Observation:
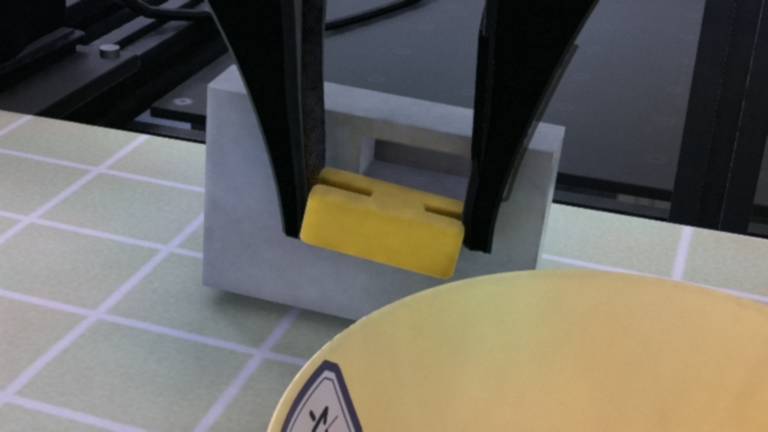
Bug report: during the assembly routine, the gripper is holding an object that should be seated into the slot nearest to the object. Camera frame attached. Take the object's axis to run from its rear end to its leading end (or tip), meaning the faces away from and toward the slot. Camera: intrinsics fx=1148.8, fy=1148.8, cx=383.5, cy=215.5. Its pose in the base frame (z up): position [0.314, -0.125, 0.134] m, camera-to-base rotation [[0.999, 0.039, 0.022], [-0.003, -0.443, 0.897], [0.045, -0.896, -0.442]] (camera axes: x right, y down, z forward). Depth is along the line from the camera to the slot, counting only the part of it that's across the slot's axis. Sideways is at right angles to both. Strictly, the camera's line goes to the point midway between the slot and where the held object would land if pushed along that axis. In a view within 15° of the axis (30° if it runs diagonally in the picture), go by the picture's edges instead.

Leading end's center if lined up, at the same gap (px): (414, 199)

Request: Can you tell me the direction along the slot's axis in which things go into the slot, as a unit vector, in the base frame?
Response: [0.26, 0.96, 0.00]
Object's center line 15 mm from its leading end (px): (384, 226)
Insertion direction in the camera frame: [0.26, -0.42, 0.87]
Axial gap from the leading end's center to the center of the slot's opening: 0.0161 m
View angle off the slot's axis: 26°
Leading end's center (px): (390, 205)
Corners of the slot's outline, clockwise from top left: (362, 135), (506, 163), (498, 209), (358, 180)

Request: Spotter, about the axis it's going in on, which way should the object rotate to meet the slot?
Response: Counterclockwise

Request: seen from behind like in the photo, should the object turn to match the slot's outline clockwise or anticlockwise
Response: anticlockwise
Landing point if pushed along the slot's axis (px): (407, 178)

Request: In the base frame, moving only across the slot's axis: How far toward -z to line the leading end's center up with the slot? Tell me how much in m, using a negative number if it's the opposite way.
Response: -0.0024
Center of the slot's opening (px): (430, 172)

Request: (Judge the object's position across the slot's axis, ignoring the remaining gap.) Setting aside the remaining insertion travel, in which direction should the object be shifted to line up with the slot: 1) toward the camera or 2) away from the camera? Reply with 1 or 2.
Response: 1

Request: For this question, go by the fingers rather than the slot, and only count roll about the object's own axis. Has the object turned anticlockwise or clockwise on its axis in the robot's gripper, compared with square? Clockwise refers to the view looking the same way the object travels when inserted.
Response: Clockwise
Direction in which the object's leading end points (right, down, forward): [0.10, -0.31, 0.94]

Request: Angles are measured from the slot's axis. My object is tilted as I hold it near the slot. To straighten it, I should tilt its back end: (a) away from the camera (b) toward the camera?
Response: a

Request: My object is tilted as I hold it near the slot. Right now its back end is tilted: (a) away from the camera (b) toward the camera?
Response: b

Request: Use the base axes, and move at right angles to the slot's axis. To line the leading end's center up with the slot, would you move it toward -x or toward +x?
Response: +x

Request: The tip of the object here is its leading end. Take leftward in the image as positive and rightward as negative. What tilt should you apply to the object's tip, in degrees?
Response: -5°

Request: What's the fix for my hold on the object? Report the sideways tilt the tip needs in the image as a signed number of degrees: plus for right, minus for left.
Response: 5°

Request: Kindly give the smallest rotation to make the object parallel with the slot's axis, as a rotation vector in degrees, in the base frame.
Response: [7, -2, -9]
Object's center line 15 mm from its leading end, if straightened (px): (373, 233)

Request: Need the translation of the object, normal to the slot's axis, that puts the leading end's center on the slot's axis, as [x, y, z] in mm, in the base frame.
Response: [5.2, -1.4, 2.4]
